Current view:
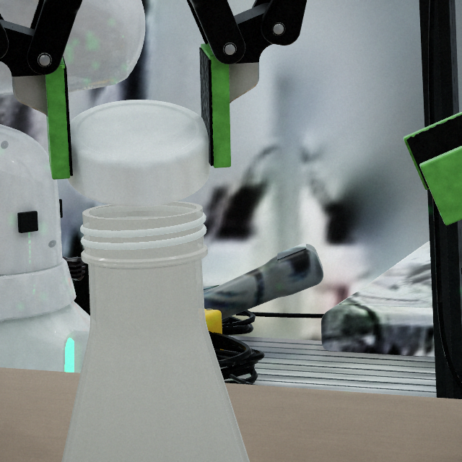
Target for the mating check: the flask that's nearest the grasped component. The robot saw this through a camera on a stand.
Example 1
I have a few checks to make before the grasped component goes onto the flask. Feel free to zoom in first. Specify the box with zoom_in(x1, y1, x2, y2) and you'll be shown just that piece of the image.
zoom_in(60, 60, 260, 260)
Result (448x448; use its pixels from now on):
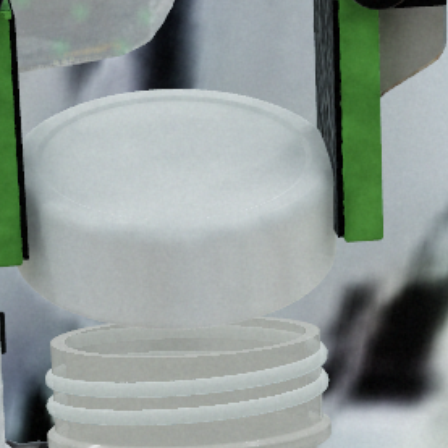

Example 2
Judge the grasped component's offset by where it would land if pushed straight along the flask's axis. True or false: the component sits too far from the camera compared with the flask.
True

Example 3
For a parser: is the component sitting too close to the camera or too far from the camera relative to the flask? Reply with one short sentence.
It is too far from the camera.

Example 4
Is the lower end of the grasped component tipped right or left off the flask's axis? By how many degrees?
1° left

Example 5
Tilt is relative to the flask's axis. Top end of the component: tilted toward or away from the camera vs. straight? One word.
toward

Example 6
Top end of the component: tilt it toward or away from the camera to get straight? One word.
away
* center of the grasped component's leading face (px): [175, 253]
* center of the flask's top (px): [183, 335]
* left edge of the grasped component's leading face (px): [14, 257]
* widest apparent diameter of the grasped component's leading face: 322 px
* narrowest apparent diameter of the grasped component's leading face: 153 px
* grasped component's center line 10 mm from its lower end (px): [174, 200]
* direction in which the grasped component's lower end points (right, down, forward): [-0.01, 0.86, 0.51]
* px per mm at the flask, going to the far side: 0.9
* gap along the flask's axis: 13 mm
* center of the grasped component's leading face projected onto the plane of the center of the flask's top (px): [179, 331]
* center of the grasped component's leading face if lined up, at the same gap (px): [179, 257]
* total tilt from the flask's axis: 21°
